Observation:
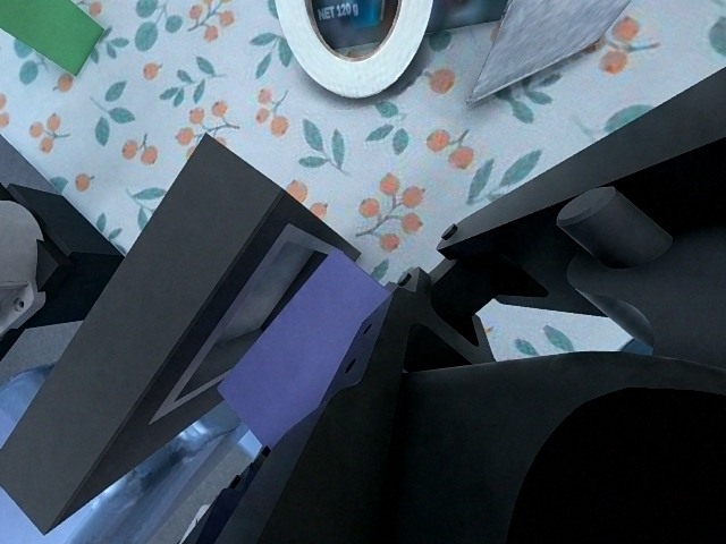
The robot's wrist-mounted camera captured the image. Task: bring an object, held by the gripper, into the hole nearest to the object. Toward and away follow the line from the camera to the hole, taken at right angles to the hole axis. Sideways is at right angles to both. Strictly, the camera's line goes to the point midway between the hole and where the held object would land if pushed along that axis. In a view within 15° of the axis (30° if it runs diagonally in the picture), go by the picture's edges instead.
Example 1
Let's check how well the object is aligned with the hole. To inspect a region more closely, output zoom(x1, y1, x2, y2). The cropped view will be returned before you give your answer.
zoom(0, 50, 420, 470)
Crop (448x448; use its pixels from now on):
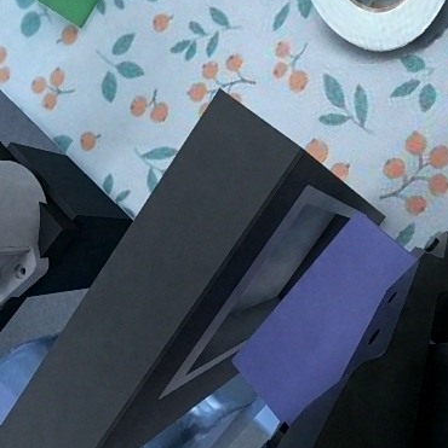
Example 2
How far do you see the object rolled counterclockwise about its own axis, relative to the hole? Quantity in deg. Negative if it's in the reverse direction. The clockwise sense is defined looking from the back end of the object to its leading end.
-5
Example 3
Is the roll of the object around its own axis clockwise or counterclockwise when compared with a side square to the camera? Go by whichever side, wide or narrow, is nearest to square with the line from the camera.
Counterclockwise
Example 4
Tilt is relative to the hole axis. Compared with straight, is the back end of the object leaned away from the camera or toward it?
Toward the camera
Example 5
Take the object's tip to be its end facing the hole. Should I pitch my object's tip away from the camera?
No.
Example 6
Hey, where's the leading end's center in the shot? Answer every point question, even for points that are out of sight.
(331, 280)
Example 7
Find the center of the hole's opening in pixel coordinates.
(298, 275)
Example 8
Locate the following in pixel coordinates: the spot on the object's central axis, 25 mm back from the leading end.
(367, 314)
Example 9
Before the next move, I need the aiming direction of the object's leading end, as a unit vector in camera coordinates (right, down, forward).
[-0.75, -0.63, 0.21]
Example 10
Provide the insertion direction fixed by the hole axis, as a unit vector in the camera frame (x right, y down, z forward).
[-0.80, -0.59, 0.11]
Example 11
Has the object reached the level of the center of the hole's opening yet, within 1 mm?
No
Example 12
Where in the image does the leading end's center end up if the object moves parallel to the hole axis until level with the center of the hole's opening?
(309, 263)
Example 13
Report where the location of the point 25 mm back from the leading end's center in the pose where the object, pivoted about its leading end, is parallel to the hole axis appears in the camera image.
(370, 311)
